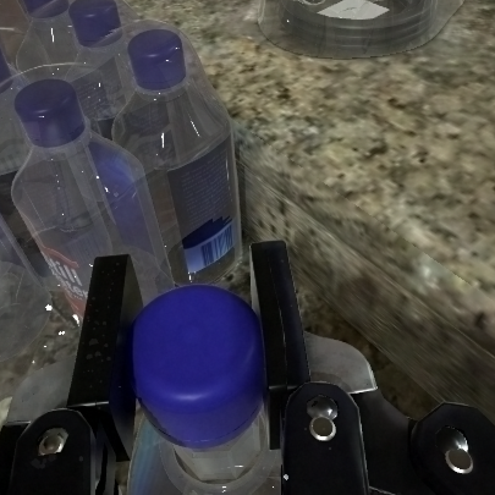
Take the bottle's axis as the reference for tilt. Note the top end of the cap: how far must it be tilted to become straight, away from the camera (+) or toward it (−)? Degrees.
-3°

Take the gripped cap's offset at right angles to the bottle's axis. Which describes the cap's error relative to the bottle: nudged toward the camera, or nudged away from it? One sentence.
It's nudged away from the camera.

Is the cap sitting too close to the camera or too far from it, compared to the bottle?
Too far
